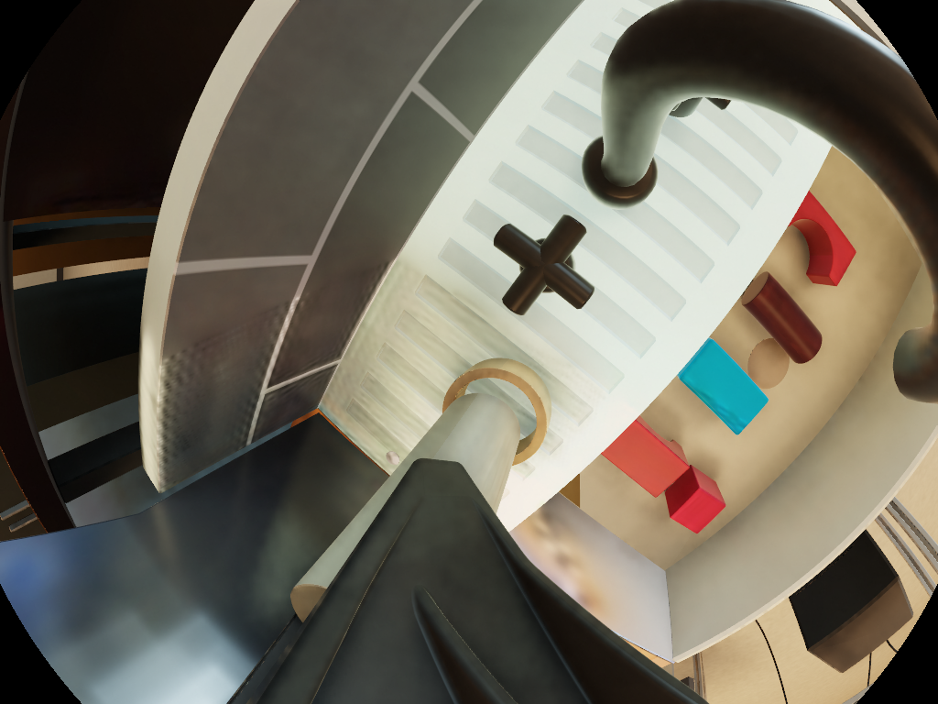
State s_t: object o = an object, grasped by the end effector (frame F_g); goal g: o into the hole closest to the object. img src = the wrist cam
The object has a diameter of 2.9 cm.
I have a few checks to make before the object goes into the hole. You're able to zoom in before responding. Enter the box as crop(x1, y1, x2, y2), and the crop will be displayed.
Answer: crop(400, 320, 600, 520)
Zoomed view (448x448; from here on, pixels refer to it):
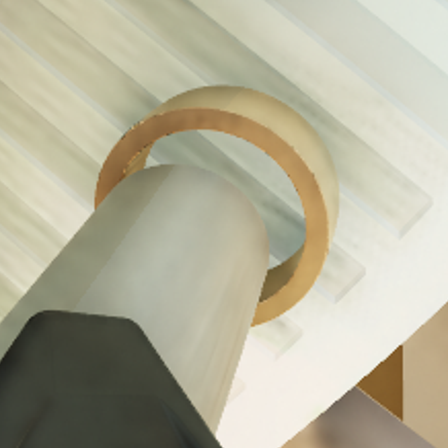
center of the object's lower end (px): (181, 246)
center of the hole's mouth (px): (207, 225)
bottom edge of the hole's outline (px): (204, 311)
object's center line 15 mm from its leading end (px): (156, 290)
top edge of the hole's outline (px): (209, 130)
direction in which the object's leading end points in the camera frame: [0.26, -0.24, 0.93]

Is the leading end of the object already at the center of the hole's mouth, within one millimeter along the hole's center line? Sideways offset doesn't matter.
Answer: no
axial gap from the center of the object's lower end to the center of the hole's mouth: 4.0 mm
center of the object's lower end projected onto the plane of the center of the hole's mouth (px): (188, 236)

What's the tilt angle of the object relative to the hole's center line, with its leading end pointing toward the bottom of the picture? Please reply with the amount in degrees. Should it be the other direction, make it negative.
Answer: -1

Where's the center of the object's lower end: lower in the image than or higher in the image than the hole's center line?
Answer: lower

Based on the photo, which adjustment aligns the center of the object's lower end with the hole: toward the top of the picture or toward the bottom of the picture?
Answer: up

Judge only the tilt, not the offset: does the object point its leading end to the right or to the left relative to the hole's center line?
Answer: left

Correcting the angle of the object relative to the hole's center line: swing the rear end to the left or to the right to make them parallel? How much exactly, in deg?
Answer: left, 4°
